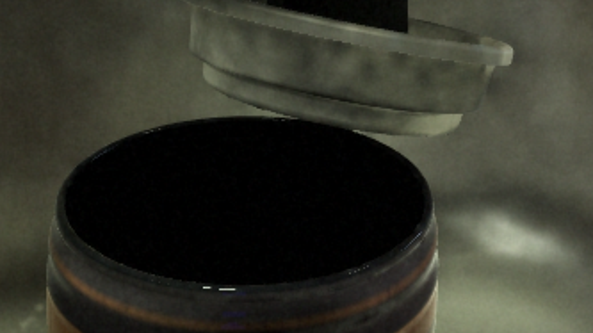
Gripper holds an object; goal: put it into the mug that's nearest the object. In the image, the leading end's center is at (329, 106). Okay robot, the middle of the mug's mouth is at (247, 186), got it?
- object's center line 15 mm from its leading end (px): (341, 47)
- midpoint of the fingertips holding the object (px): (340, 81)
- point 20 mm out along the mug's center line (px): (248, 105)
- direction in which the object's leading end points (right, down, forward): [-0.20, 0.97, 0.16]
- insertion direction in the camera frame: [-0.04, 0.93, 0.38]
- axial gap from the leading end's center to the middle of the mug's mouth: 0.0102 m
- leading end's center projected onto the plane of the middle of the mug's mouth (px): (327, 143)
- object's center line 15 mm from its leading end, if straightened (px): (332, 49)

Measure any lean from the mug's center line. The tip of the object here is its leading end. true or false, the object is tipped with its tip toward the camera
true

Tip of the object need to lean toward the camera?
No

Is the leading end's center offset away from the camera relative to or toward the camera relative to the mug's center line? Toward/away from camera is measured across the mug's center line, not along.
away

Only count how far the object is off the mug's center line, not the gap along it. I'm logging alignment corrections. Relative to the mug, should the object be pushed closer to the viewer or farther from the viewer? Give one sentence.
It should be pushed closer to the viewer.

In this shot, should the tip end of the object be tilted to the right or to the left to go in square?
It should be tilted to the right.

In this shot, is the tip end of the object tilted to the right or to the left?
It's tilted to the left.
